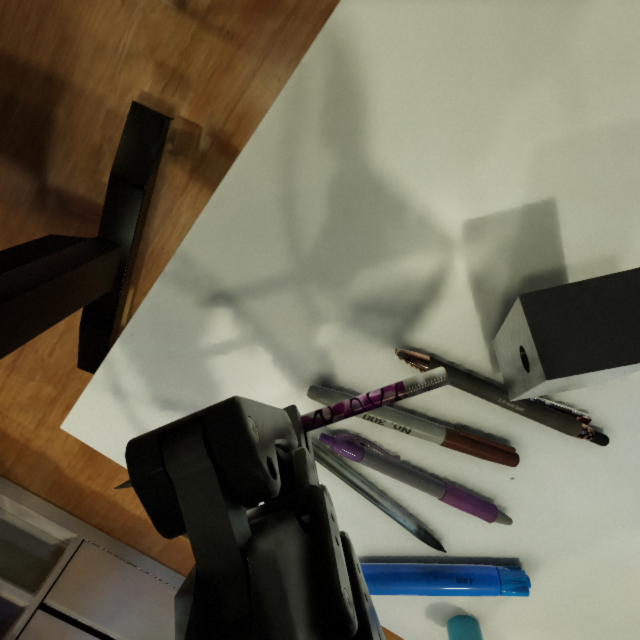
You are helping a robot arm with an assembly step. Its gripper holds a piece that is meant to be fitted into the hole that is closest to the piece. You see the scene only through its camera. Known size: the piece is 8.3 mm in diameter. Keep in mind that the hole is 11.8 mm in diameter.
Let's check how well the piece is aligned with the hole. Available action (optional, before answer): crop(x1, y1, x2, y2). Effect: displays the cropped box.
crop(370, 270, 600, 500)
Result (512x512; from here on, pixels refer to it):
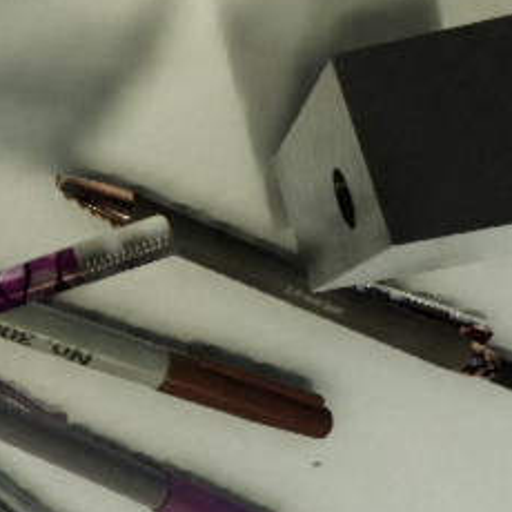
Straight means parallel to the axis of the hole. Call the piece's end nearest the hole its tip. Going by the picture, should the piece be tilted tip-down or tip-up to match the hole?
tip-down
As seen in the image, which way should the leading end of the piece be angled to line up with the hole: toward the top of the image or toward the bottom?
bottom
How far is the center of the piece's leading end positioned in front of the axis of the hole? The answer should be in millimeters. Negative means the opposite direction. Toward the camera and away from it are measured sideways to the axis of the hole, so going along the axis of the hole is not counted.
+1.9
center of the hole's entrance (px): (343, 198)
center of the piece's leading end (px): (170, 233)
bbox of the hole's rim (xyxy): [332, 167, 355, 229]
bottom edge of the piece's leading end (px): (178, 253)
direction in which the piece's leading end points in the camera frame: [0.93, -0.35, -0.13]
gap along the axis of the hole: 32.5 mm
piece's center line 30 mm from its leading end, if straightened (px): (18, 263)
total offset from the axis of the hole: 1.9 mm
